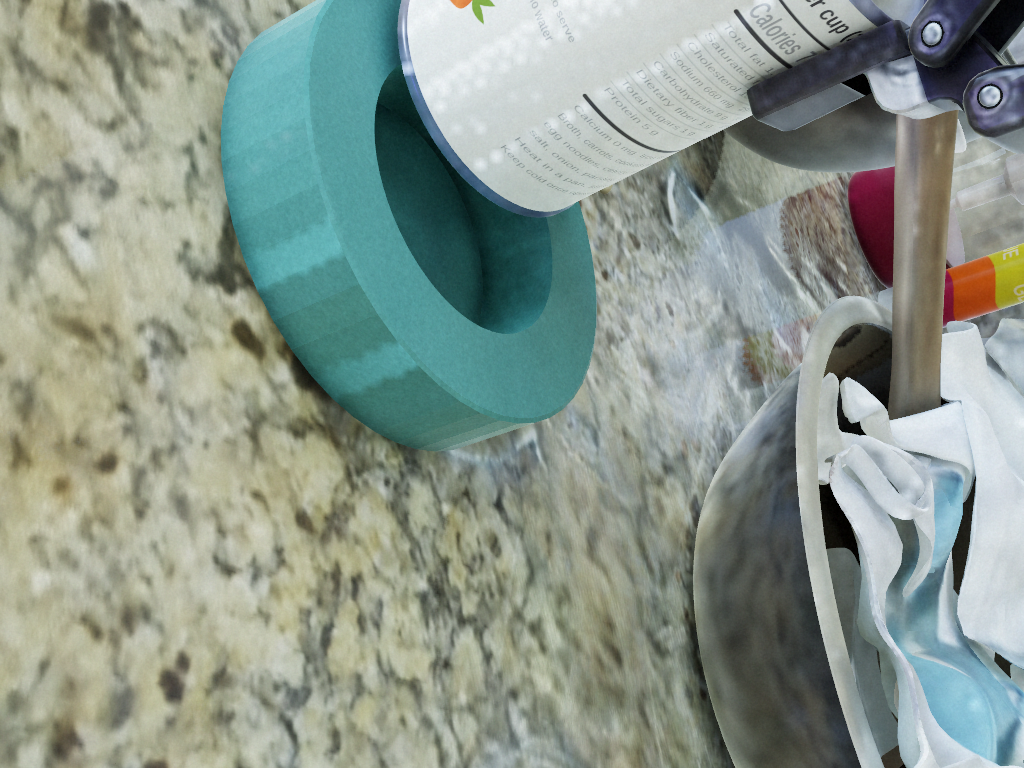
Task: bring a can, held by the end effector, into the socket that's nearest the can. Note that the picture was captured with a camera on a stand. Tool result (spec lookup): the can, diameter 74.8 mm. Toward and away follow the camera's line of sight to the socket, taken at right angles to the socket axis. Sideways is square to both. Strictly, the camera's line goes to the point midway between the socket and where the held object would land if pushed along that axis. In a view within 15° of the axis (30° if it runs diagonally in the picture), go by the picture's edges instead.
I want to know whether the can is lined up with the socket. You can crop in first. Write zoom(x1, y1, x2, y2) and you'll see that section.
zoom(210, 0, 820, 610)
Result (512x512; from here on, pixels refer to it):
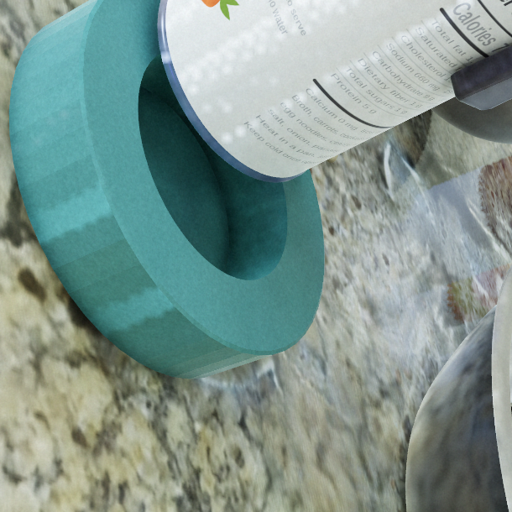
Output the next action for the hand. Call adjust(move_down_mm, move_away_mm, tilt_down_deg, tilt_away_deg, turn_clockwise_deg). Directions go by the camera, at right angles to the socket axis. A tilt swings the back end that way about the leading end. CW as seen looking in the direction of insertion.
adjust(22.3, -21.9, 3, 7, 0)
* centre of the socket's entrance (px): (218, 164)
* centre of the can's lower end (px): (242, 75)
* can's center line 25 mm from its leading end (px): (299, 41)
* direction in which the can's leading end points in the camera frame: [-0.73, 0.29, 0.62]
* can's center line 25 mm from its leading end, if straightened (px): (305, 43)
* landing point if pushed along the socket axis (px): (218, 87)
